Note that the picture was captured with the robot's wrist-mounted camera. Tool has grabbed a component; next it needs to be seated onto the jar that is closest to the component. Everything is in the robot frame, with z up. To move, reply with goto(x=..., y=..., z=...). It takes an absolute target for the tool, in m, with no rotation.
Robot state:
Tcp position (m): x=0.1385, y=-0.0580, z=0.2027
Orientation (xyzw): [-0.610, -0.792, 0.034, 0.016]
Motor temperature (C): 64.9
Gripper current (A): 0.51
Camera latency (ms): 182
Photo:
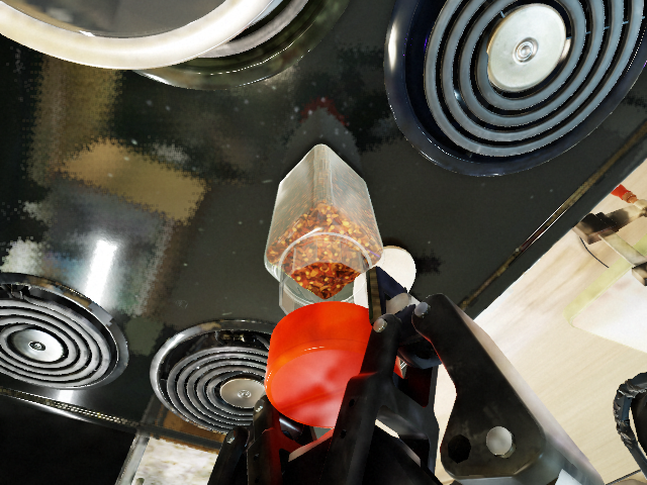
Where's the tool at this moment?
x=0.1385, y=-0.0580, z=0.2027
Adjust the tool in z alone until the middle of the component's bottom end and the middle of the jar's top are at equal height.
goto(x=0.1385, y=-0.0580, z=0.1698)
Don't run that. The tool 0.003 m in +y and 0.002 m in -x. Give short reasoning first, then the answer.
Now at x=0.1385, y=-0.0580, z=0.2027
Move by x=-0.0020, y=0.0030, z=0.0000
x: 0.1385 - 0.0020 = 0.1365
y: -0.0580 + 0.0030 = -0.0550
z: 0.2027 + 0.0000 = 0.2027
=> goto(x=0.1365, y=-0.0550, z=0.2027)
